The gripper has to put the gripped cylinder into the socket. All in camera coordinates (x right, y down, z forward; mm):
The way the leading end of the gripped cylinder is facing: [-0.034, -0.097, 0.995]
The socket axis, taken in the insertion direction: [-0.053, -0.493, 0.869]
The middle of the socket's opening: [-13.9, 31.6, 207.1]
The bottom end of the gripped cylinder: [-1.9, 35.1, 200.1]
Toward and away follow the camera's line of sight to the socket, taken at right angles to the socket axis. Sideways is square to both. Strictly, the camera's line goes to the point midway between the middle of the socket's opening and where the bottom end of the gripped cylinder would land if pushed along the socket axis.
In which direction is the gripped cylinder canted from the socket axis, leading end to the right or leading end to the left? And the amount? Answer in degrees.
0.7 degrees right

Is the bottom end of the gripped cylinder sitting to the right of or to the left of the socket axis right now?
Right

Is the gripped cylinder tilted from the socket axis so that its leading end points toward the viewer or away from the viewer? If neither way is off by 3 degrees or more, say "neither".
Away

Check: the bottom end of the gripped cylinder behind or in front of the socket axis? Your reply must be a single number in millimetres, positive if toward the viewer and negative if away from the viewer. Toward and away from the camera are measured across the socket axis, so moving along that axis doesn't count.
0.3
